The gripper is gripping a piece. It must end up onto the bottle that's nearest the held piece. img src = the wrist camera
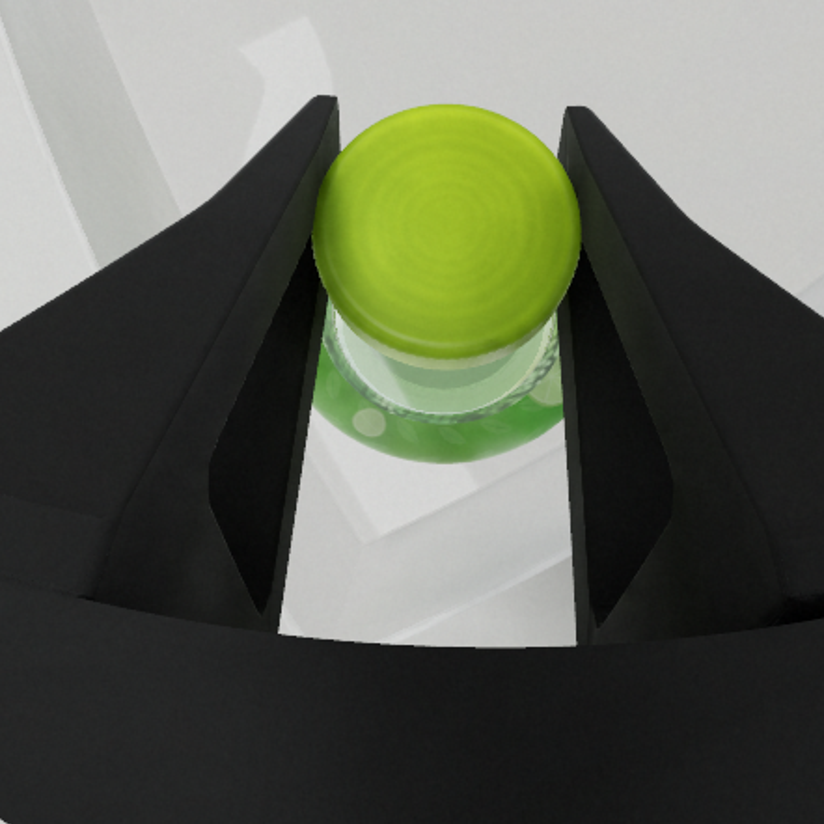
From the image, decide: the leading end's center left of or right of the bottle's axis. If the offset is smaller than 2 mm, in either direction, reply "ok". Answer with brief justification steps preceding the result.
Leading end at (445, 246), bottle at (443, 316)
Gap along the axis ≈ 7.1 mm
Pushed straight on, it lands at (446, 246)
Its miss has a component of 2.6 px right
Scale that way ≈ 7.93 px/mm
Offset = 2.6 / 7.93 = 0.3 mm
Final answer: ok
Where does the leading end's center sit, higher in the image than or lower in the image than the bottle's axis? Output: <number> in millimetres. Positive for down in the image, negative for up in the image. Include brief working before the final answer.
Leading end at (445, 246), bottle at (443, 316)
Gap along the axis ≈ 7.1 mm
Pushed straight on, it lands at (446, 246)
Its miss has a component of 69.9 px up in the image
Scale that way ≈ 7.65 px/mm
Offset = 69.9 / 7.65 = 9.1 mm
Final answer: -9.1
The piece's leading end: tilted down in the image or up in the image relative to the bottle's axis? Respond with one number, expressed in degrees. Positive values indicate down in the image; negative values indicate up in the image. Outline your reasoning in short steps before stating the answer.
Leading end at (445, 246)
10 mm back along its center line: (446, 227)
If it were straight, that would be at (445, 247)
The difference has a component of 19.5 px up in the image
At about 8.96 px/mm, that's 19.5 / 8.96 = 2.2 mm
Its tail end leans asin(2.2 / 10) = 13° that way, so its leading end points down in the image
Final answer: 13
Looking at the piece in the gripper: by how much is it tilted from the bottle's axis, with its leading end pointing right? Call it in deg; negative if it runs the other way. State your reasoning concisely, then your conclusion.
Leading end at (445, 246)
10 mm back along its center line: (446, 227)
If it were straight, that would be at (445, 247)
The difference has a component of 1.0 px right
At about 9.22 px/mm, that's 1.0 / 9.22 = 0.1 mm
Its tail end leans asin(0.1 / 10) = 1° that way, so its leading end points left
Final answer: -1
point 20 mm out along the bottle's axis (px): (442, 331)
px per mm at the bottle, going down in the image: 7.6
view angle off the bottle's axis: 5°
